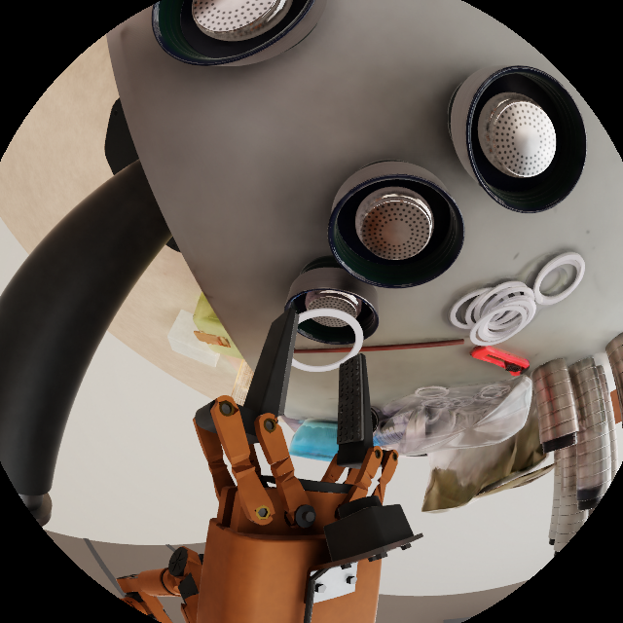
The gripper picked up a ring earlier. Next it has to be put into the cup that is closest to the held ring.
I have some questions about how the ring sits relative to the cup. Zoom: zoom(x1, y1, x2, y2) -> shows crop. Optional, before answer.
zoom(270, 270, 430, 430)
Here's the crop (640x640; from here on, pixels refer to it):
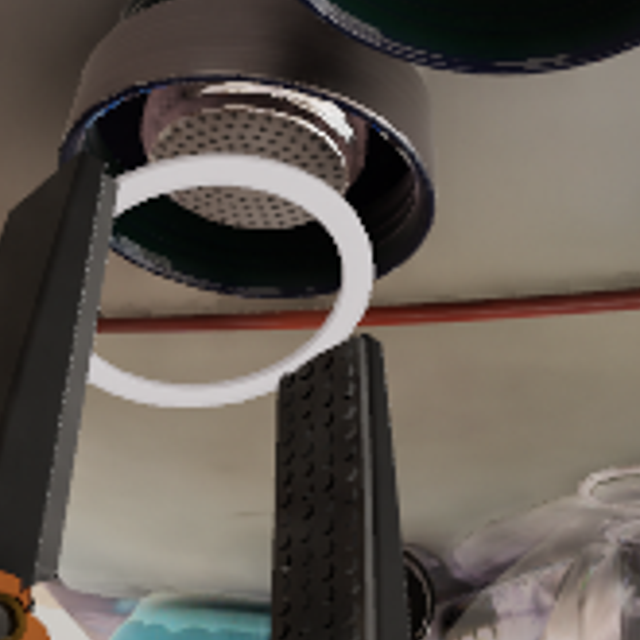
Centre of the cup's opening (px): (243, 205)
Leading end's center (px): (205, 291)
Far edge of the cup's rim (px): (227, 292)
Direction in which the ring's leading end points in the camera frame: [-0.08, -0.59, 0.81]
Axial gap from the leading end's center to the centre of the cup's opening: 16.1 mm
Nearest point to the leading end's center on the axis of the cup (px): (231, 283)
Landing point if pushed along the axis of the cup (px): (218, 214)
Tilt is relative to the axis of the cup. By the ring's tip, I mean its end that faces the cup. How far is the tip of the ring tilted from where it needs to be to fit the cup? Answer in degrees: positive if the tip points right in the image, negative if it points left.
-13°
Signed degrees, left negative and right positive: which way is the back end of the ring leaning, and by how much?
+13°
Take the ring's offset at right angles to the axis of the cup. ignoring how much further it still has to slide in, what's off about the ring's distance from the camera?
it's too far
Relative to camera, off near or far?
Far
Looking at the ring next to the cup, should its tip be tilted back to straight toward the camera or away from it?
Its tip should be tilted back toward the camera.
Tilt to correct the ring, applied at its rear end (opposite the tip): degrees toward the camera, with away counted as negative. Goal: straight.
-19°
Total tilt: 23°
